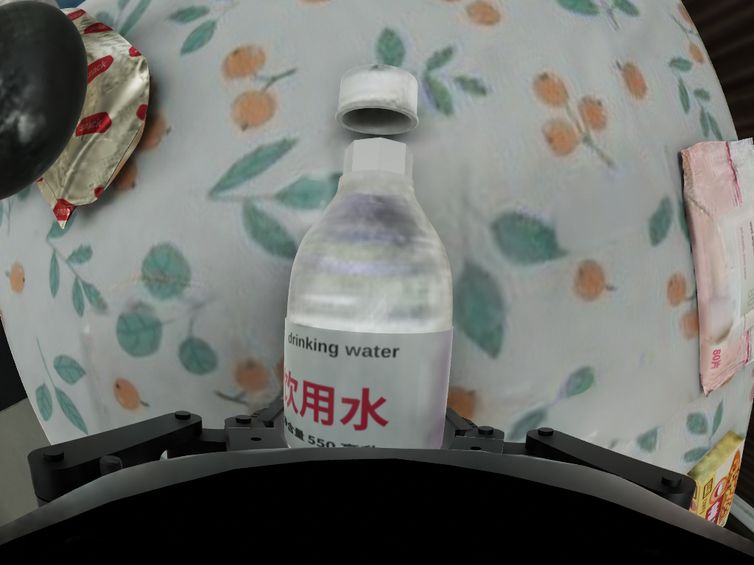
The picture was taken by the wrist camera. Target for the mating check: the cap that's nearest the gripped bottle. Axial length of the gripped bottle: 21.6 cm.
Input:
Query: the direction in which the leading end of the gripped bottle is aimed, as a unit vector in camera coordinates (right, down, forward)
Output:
[0.05, -1.00, 0.01]
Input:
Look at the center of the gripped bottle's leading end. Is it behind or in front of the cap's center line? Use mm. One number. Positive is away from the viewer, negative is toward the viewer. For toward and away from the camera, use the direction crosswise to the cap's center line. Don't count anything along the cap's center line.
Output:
0.8
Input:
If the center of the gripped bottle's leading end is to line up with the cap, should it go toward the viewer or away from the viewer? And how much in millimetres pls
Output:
0.8 mm toward
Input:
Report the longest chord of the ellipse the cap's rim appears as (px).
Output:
70
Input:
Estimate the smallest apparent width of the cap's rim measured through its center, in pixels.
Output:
25
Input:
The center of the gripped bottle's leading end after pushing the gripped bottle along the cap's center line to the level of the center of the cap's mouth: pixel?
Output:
(380, 122)
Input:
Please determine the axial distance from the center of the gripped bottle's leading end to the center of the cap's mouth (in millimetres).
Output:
11.8
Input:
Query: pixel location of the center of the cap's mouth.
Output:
(376, 121)
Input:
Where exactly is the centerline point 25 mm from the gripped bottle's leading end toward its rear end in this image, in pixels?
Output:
(375, 215)
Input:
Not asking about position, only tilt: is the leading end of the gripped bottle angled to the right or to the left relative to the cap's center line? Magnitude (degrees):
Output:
0°
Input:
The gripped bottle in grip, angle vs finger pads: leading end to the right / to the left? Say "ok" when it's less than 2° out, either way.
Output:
ok
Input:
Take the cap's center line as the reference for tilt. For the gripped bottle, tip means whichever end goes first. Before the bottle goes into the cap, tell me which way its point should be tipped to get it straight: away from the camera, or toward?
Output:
Toward
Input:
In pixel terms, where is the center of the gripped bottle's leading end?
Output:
(379, 151)
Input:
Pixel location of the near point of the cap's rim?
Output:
(377, 107)
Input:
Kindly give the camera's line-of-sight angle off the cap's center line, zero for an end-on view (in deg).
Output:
69
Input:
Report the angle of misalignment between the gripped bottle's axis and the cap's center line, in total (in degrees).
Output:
6
